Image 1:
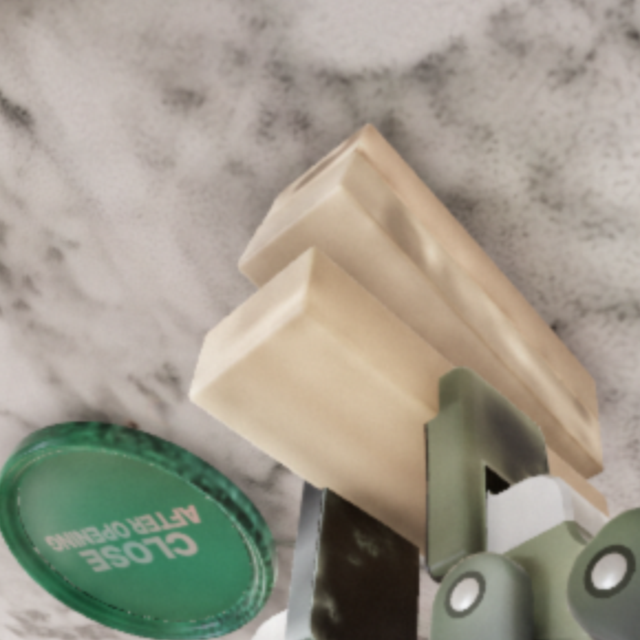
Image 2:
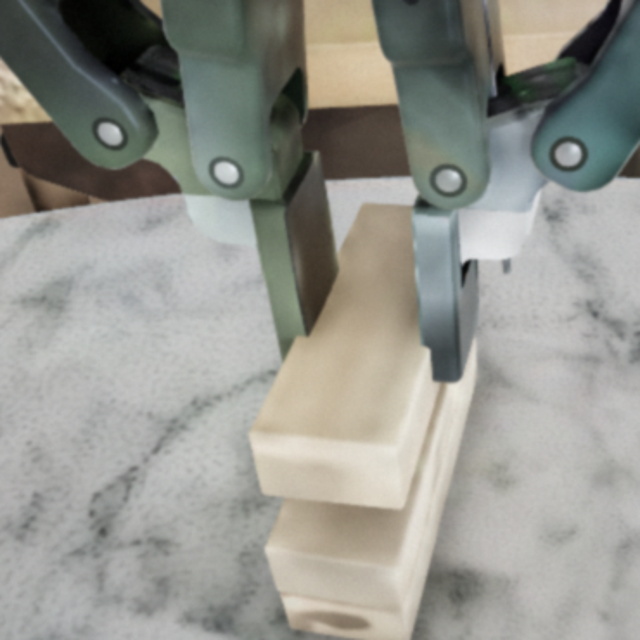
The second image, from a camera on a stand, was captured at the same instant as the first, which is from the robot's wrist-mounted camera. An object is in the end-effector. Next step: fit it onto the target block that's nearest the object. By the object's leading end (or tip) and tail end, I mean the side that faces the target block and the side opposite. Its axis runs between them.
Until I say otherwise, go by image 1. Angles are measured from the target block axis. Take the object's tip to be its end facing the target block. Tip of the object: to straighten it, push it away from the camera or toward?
Away
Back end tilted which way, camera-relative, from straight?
Away from the camera.
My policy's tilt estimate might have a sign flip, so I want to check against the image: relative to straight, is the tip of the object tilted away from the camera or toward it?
The tip is tilted toward the camera.
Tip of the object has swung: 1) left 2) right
1
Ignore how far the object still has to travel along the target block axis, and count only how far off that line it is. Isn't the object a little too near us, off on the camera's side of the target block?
No
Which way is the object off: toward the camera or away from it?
Away from the camera, 1.6 mm.
